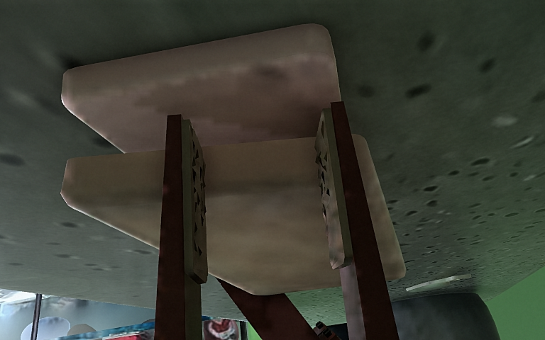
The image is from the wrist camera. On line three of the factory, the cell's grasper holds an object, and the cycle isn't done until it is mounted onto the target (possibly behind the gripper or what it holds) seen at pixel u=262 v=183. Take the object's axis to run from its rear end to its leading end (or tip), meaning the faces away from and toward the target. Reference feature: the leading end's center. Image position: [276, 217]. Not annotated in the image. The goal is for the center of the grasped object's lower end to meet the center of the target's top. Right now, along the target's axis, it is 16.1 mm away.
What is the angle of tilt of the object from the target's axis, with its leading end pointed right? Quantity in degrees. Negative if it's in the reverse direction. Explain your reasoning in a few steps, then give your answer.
Leading end at [276, 217]
10 mm back along its center line: [279, 239]
If it were straight, that would be at [280, 240]
The difference has a component of 0.6 px left
At about 2.48 px/mm, that's 0.6 / 2.48 = 0.2 mm
Its rear end leans asin(0.2 / 10) = 1° that way, so its leading end points right
Final answer: 1
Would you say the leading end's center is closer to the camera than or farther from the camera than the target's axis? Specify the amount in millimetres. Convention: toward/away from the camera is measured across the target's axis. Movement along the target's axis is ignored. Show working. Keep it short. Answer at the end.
Leading end at [276, 217], target at [262, 183]
Gap along the axis ≈ 16.1 mm
Pushed straight on, it lands at [272, 182]
Its miss has a component of 0.3 px closer to the camera
Scale that way ≈ 0.89 px/mm
Offset = 0.3 / 0.89 = 0.3 mm
Final answer: closer, 0.3 mm
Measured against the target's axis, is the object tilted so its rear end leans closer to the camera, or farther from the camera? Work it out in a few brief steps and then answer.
If it were straight, the object would be seen about 72° from end-on
It's seen about 64° from end-on
Its rear end leans 72 - 64 = 8° closer to the camera, so its leading end points farther from the camera
Final answer: closer
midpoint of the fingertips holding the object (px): [257, 130]
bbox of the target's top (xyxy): [56, 36, 357, 242]
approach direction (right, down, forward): [-0.12, -0.90, 0.41]
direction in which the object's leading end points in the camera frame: [-0.09, -0.84, 0.53]
